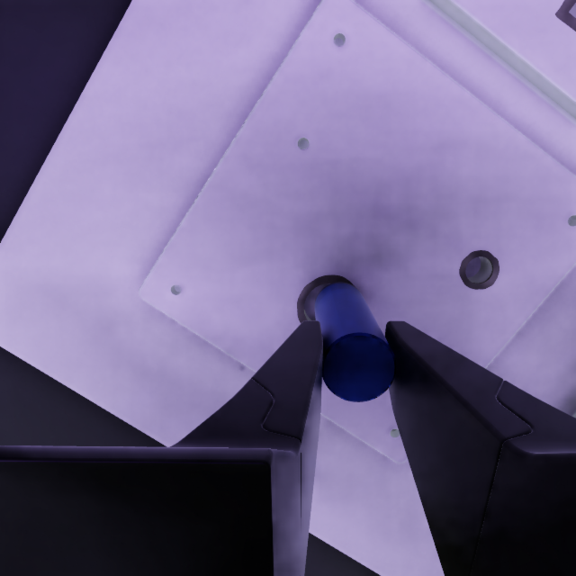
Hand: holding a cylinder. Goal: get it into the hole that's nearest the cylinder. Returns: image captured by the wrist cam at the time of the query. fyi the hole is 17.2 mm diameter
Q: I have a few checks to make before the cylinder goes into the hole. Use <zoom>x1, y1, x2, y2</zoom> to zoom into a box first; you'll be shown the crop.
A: <zoom>270, 240, 430, 400</zoom>
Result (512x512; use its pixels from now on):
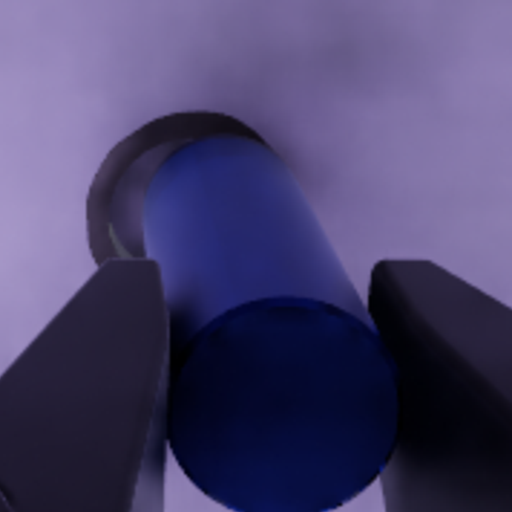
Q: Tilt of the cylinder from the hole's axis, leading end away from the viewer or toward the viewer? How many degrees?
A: away, 0.4°
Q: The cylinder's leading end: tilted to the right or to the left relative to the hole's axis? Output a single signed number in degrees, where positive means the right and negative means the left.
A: +1.0
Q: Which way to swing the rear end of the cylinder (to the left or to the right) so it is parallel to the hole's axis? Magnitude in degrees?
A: right, 1.0°
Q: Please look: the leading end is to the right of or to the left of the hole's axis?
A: right
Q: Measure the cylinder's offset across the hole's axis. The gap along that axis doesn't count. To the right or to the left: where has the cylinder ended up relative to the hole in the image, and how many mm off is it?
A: To the right, 3 mm
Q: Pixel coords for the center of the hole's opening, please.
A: [191, 219]
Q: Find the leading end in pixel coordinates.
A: [221, 211]
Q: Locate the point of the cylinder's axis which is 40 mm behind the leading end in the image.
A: [265, 356]
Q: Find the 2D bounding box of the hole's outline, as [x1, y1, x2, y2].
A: [108, 138, 275, 299]
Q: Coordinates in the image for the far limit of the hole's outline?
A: [217, 295]
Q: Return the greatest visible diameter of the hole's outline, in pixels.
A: 168 px
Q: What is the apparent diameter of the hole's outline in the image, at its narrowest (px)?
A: 160 px
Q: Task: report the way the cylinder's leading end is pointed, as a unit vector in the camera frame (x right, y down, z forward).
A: [0.03, -0.23, 0.97]
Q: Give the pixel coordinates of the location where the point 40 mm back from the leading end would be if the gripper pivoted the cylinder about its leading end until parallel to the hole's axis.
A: [276, 357]
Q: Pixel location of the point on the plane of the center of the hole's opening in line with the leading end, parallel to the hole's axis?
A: [219, 206]
